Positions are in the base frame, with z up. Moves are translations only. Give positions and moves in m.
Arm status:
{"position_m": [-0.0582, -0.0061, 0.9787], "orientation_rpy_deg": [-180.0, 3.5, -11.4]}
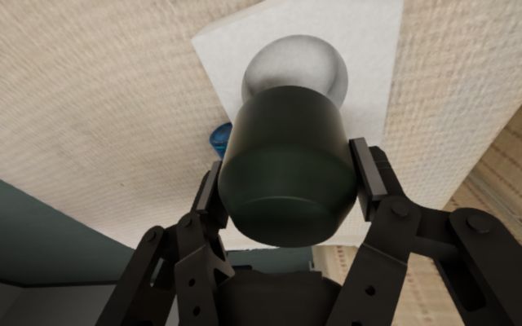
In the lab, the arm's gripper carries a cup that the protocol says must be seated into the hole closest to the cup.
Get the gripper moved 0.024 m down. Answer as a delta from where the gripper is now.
[0.0000, 0.0000, -0.0240]

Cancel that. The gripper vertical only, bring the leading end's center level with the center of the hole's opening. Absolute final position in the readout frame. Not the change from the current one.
[-0.0582, -0.0061, 0.9487]
